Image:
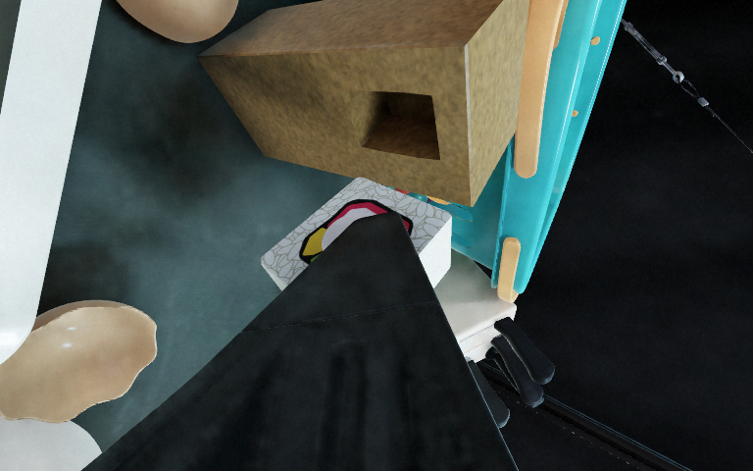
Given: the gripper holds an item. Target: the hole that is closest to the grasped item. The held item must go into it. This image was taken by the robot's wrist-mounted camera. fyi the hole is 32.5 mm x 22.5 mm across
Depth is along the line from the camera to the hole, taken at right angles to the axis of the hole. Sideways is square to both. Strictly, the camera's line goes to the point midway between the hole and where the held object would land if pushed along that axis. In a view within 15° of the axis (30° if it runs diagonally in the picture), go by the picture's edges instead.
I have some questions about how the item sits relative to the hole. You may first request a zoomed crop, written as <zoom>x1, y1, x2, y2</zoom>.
<zoom>270, 0, 600, 330</zoom>
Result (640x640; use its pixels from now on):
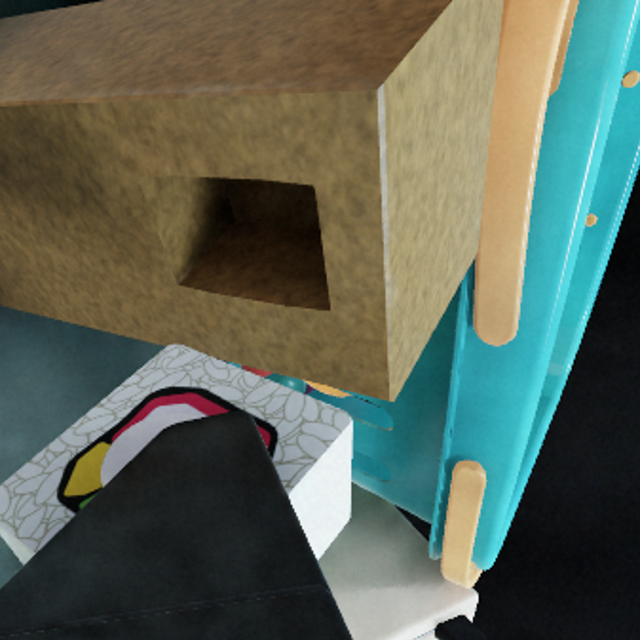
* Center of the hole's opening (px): (234, 243)
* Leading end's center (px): (263, 426)
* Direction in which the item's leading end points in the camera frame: [0.64, -0.64, 0.43]
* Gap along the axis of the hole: 25.1 mm
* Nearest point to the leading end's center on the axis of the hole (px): (147, 345)
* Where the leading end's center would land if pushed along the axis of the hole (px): (337, 315)
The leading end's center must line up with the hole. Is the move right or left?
Left
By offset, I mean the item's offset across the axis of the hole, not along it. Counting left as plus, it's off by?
-20.7 mm
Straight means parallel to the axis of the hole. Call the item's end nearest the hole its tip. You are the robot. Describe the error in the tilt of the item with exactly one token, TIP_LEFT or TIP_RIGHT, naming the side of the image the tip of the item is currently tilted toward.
TIP_RIGHT
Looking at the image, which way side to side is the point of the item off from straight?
Right
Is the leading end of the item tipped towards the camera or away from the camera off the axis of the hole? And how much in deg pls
Away, 1 degree
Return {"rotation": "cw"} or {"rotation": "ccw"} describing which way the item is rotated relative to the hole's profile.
{"rotation": "cw"}
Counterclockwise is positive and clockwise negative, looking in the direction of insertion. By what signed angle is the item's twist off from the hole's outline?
-3°
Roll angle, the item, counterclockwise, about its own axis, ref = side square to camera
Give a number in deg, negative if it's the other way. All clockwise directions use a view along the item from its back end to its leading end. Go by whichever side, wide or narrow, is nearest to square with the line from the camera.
+34
